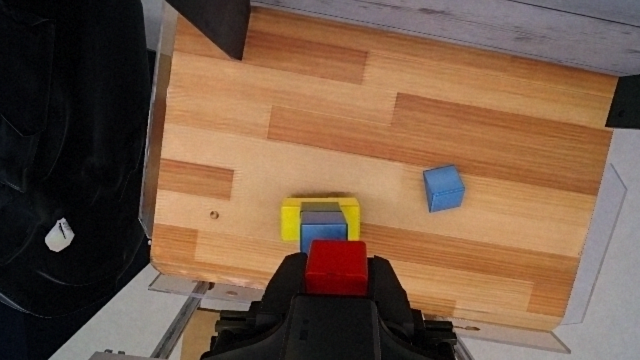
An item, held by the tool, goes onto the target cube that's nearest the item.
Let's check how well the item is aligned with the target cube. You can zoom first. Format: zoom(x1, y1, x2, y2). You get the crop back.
zoom(260, 190, 400, 330)
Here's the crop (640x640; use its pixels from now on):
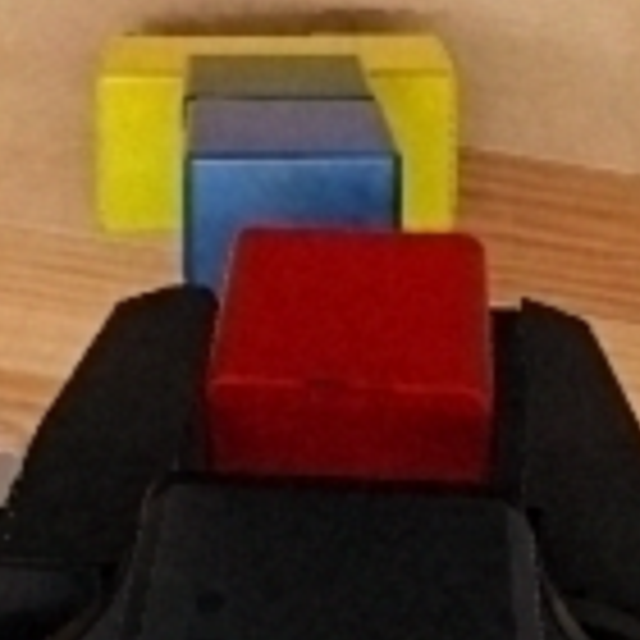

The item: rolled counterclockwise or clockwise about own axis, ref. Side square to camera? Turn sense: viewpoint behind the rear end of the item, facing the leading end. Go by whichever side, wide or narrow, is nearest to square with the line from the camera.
counterclockwise

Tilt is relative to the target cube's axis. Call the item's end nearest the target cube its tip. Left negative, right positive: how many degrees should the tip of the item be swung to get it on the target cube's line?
-8°

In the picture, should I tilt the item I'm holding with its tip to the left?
Yes

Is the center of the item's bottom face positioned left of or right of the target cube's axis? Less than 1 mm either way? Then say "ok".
right

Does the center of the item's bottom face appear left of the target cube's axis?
no

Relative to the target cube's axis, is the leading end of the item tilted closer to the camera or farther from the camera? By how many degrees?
12 deg closer
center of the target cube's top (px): [292, 258]
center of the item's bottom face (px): [357, 331]
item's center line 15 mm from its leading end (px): [352, 409]
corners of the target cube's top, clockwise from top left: [181, 153], [404, 151], [401, 360], [183, 362]
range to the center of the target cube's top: 24.2 cm
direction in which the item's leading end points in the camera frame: [0.08, -0.38, 0.92]
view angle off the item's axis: 34 deg
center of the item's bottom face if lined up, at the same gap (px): [301, 329]
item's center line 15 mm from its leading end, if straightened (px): [368, 382]
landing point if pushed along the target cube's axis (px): [343, 260]
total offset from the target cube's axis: 6.7 mm
